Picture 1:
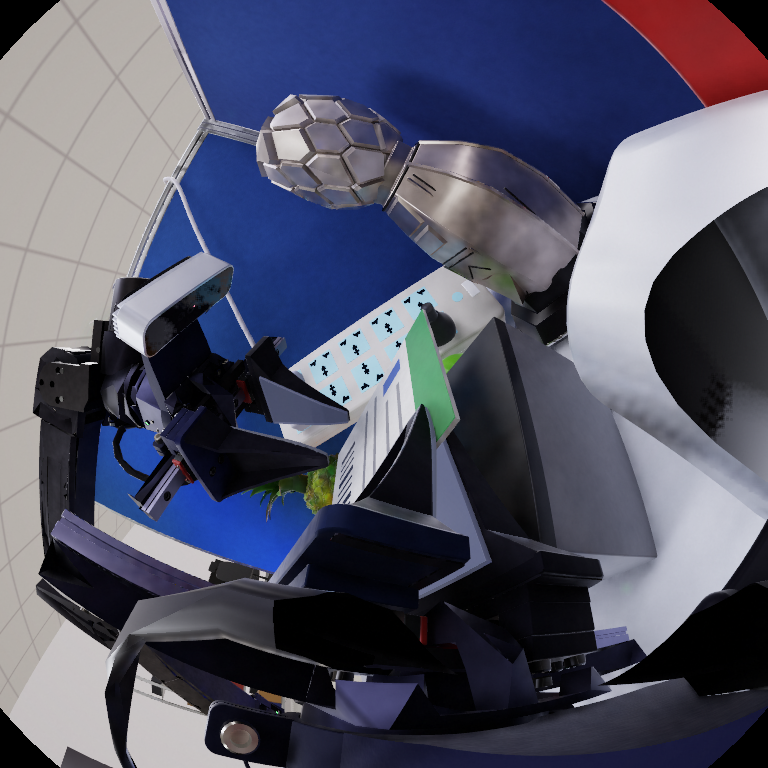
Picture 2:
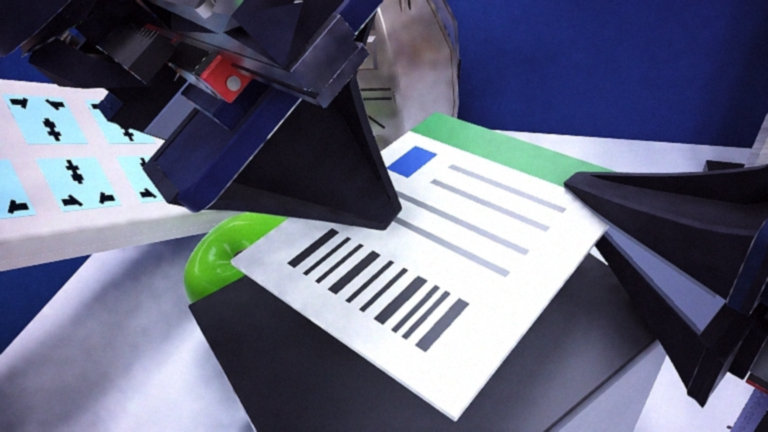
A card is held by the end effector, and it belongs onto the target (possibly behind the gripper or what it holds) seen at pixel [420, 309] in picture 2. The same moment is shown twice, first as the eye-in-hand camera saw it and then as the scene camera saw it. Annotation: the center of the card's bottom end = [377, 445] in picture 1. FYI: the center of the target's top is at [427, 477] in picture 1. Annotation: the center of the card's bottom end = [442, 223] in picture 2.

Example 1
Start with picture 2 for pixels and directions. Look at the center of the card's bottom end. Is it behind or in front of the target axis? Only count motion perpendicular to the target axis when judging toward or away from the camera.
behind
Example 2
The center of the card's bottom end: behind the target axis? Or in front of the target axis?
behind
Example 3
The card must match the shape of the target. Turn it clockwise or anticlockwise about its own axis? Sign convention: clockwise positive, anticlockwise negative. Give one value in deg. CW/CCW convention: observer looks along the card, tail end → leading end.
14
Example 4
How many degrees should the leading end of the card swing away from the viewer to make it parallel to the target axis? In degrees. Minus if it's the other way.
1
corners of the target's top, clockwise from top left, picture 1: [493, 314], [542, 548], [365, 605], [382, 447]
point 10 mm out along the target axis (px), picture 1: [412, 472]
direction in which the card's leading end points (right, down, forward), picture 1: [0.90, 0.37, 0.24]
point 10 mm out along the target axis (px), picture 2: [418, 293]
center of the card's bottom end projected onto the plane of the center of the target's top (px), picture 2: [444, 291]
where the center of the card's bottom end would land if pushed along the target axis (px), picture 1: [440, 465]
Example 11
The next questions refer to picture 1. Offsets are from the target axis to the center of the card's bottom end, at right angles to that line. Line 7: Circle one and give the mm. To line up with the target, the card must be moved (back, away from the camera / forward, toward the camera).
Back, away from the camera, 10.7 mm
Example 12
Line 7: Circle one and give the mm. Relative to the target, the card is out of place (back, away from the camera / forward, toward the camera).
Forward, toward the camera, 10.7 mm
